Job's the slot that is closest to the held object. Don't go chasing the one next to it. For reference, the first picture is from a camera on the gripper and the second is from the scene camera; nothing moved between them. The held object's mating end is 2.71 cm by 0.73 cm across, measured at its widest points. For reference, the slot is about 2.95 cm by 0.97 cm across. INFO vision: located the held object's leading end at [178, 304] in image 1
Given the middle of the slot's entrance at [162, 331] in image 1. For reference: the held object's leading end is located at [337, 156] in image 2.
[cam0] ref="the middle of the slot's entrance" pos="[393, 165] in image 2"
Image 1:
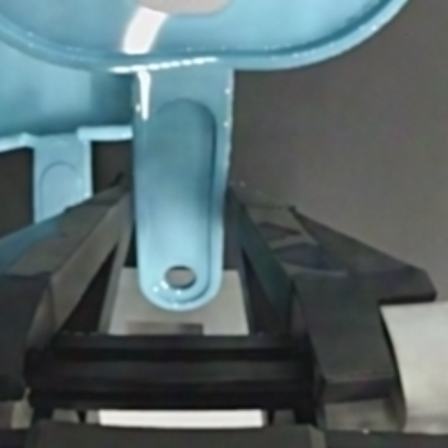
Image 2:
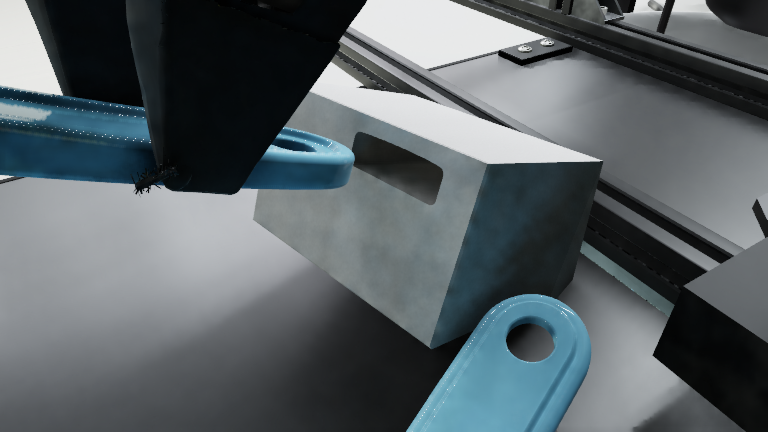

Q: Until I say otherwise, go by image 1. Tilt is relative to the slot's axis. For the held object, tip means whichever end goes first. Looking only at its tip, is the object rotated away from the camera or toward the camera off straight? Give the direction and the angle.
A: Away from the camera, 4°
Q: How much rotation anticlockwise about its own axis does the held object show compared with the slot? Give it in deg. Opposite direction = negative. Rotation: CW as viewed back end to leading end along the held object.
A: 1
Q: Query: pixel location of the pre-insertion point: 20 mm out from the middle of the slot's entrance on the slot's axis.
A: [162, 288]
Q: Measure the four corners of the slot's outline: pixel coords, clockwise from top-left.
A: [123, 320], [203, 322], [204, 341], [120, 338]
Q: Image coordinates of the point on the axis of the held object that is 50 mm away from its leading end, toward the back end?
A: [182, 180]
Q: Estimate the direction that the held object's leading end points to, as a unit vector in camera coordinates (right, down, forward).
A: [-0.04, 0.82, 0.57]
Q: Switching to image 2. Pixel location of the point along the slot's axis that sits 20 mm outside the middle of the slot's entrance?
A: [330, 166]
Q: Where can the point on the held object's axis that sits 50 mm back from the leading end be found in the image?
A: [101, 134]
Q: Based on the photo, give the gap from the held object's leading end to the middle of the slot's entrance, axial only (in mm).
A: 13 mm
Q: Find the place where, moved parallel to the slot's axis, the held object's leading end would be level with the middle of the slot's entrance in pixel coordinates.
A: [377, 156]
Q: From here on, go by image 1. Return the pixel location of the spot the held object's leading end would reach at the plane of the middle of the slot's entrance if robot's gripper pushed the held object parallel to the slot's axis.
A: [178, 332]
